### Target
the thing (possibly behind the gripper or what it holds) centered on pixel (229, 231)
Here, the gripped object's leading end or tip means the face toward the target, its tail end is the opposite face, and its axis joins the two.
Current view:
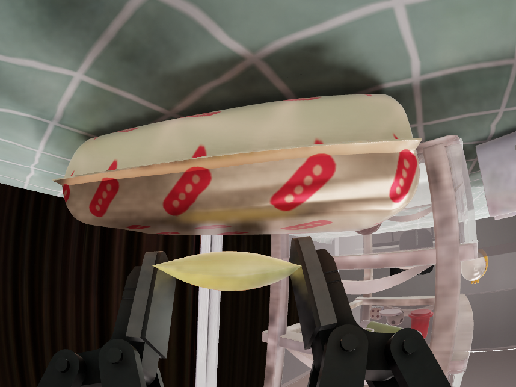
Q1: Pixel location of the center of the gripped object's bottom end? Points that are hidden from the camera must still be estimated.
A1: (230, 252)
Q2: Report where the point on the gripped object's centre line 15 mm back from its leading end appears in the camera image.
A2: (229, 291)
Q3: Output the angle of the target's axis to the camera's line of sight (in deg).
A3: 85°
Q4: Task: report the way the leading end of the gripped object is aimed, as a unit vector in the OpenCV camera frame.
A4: [0.04, -0.93, 0.37]
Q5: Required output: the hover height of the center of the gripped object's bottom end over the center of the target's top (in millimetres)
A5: 10 mm
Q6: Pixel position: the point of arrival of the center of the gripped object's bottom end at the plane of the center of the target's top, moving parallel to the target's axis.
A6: (230, 226)
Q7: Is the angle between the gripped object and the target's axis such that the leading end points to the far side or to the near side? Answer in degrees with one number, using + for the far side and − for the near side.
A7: 8
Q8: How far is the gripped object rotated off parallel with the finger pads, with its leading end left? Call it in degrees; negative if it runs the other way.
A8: -6
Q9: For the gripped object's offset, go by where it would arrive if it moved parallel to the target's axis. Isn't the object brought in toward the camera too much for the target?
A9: Yes
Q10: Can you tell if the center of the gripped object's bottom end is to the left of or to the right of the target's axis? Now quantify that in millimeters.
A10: 0 mm
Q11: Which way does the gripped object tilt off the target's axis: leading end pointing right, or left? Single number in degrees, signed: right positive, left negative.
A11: 0
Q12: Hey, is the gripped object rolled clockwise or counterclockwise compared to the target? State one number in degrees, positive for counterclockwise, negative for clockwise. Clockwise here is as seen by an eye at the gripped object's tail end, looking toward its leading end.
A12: -9
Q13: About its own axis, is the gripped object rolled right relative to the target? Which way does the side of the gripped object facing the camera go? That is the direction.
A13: Yes
